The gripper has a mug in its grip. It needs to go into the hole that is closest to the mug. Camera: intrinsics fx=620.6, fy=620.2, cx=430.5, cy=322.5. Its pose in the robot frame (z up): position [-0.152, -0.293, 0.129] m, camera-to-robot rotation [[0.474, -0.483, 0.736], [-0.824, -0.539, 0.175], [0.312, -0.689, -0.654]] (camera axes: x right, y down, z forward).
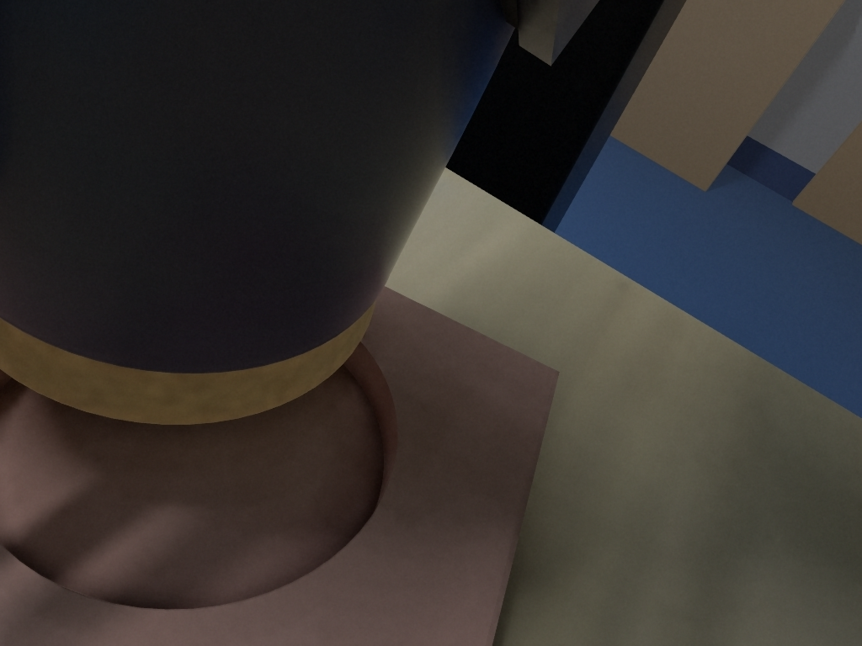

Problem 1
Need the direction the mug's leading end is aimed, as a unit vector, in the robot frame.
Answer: [0.08, 0.10, -0.99]
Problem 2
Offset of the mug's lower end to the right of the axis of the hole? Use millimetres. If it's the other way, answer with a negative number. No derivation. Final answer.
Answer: -6.4
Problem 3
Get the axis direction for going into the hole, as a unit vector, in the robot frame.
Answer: [0.00, 0.00, -1.00]
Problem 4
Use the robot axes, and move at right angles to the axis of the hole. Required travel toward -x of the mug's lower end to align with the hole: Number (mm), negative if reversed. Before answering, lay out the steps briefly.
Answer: Move to the right ≈ 6.4 mm, along [0.66, -0.75, 0.00]
Move away from the viewer ≈ -21.8 mm, along [0.75, 0.66, 0.00]
x: 6.4 × 0.66 + -21.8 × 0.75 = -12.1 mm
Answer: 12.1
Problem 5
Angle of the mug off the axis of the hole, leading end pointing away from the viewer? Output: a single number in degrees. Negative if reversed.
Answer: 7
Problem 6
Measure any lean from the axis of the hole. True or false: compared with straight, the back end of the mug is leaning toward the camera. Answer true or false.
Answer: true
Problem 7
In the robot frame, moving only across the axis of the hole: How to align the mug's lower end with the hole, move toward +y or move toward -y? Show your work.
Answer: Move to the right ≈ 6.4 mm, along [0.66, -0.75, 0.00]
Move away from the viewer ≈ -21.8 mm, along [0.75, 0.66, 0.00]
y: 6.4 × -0.75 + -21.8 × 0.66 = -19.2 mm
Answer: -y
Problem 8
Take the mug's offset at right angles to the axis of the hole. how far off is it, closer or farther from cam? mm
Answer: farther, 21.8 mm
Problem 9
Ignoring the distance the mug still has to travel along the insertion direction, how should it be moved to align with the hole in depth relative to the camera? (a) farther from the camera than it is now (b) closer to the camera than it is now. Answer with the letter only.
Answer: b
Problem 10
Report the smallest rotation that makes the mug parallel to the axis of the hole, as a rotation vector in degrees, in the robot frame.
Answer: [-6, 5, 0]
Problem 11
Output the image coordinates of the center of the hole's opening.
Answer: (206, 404)
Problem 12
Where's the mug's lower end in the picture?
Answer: (185, 250)
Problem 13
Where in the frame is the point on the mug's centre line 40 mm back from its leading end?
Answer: (202, 67)
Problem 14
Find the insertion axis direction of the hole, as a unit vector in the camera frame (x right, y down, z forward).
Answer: [-0.31, 0.69, 0.65]
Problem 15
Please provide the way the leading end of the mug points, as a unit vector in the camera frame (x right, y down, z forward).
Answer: [-0.35, 0.59, 0.72]
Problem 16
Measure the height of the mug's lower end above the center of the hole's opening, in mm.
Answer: 20.0 mm
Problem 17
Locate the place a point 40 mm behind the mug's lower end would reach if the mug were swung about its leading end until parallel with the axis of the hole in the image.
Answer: (199, 49)
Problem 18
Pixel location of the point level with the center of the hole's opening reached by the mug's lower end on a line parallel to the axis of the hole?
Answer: (180, 321)
